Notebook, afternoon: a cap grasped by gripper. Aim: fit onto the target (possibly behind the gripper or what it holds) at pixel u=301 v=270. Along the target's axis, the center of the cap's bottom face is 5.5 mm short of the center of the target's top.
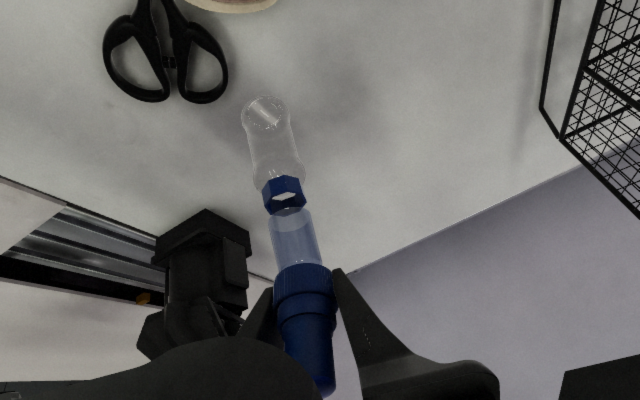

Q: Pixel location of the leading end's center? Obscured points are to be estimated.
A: (304, 282)
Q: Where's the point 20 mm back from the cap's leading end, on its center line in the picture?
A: (307, 323)
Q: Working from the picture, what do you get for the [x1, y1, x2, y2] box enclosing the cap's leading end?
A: [273, 262, 335, 300]
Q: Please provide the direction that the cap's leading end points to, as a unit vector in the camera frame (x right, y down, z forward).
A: [-0.08, -0.62, 0.78]
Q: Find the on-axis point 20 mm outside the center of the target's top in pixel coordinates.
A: (311, 313)
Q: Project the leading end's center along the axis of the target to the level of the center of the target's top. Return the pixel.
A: (302, 271)
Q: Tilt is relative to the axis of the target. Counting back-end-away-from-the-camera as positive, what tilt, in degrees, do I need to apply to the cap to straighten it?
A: 15.1 degrees
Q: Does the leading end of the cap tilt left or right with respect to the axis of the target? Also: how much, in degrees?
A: 8.1 degrees right
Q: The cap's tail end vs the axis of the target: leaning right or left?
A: Left
